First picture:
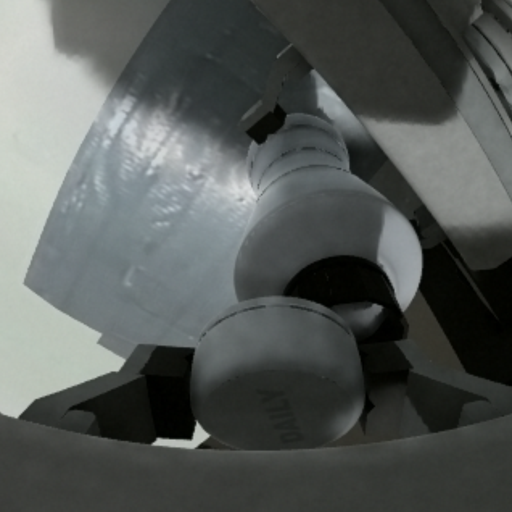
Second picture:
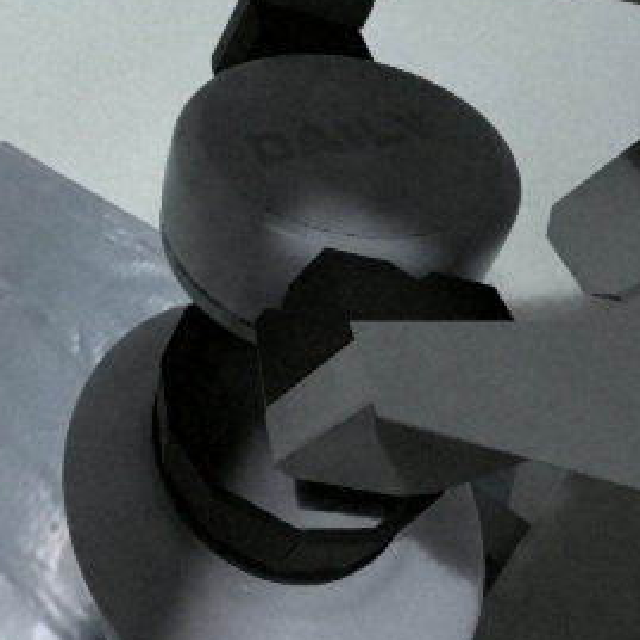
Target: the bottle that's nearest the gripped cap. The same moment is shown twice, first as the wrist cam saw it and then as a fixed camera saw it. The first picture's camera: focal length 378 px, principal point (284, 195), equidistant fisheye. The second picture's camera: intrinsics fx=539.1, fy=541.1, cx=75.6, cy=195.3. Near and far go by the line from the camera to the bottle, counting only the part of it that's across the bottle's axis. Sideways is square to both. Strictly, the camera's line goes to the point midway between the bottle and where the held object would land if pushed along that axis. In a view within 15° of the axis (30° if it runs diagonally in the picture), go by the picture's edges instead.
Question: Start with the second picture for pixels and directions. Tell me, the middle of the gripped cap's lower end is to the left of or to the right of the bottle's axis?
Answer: Left

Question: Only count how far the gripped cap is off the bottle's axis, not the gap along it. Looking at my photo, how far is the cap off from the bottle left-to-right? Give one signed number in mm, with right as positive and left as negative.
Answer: -6.7 mm

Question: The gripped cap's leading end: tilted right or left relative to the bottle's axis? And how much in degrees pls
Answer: 0°

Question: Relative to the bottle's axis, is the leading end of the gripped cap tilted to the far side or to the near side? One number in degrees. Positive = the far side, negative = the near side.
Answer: -1

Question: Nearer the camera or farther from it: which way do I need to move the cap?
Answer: Nearer the camera.

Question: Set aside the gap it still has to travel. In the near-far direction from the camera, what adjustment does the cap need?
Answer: Move it nearer the camera.
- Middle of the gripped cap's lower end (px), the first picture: (276, 357)
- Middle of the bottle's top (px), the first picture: (349, 346)
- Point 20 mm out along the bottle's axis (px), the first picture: (364, 403)
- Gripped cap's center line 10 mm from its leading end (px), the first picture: (277, 387)
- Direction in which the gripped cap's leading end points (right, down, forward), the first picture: [-0.04, -0.37, 0.93]
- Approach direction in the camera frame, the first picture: [-0.06, -0.38, 0.92]
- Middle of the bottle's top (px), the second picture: (298, 387)
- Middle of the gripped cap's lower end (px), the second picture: (301, 234)
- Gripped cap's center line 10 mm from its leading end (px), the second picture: (319, 184)
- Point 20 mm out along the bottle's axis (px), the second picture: (342, 301)
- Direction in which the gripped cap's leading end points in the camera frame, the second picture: [0.07, 0.70, 0.71]
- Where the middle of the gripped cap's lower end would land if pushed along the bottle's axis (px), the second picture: (293, 259)
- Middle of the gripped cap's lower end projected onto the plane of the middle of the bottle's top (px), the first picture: (275, 341)
